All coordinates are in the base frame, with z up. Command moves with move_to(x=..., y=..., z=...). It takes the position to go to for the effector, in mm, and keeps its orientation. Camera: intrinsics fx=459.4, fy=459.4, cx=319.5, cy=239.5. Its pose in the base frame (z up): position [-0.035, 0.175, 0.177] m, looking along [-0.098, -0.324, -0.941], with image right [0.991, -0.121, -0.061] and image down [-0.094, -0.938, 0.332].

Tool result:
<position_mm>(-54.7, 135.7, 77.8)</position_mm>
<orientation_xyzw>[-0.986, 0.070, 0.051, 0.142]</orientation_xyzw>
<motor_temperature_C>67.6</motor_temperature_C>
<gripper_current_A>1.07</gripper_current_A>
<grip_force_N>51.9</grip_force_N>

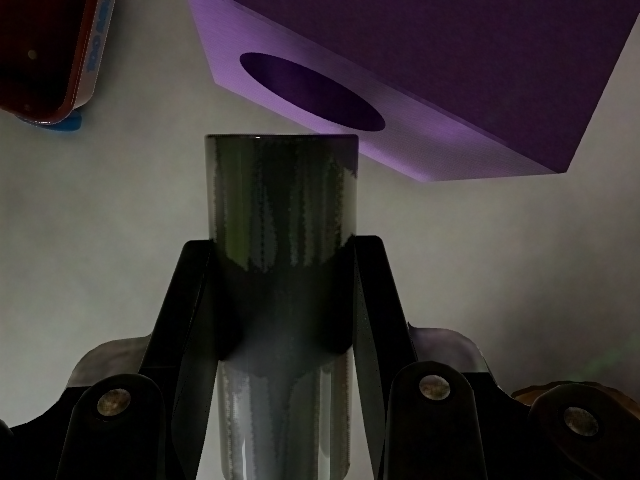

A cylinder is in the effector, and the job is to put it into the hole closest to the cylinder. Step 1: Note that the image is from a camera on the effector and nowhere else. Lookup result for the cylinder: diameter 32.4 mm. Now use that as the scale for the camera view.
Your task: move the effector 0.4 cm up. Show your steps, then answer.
Now at (-54.7, 135.7, 77.8)
Move by (0.0, 0.0, 4.0)
x: -54.7 + 0.0 = -54.7
y: 135.7 + 0.0 = 135.7
z: 77.8 + 4.0 = 81.8
=> move_to(x=-54.7, y=135.7, z=81.8)
